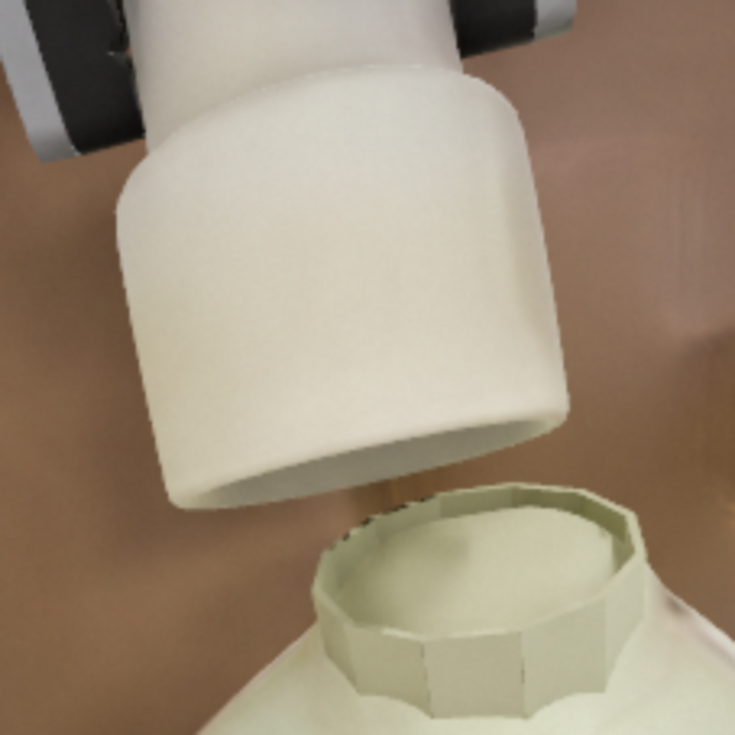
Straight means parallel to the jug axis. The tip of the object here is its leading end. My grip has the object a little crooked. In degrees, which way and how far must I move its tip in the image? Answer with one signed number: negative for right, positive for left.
2.0°

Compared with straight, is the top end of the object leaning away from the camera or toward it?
Away

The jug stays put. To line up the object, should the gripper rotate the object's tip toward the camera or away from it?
Rotate the tip 24.4° away from the camera.

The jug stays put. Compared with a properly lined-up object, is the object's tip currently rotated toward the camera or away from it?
The tip is rotated 24.4° toward the camera.

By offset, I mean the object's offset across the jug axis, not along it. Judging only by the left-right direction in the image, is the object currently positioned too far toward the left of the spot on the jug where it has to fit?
Yes

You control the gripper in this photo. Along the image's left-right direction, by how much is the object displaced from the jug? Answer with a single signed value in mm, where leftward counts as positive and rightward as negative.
+14.0 mm

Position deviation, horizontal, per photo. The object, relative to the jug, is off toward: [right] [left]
Left
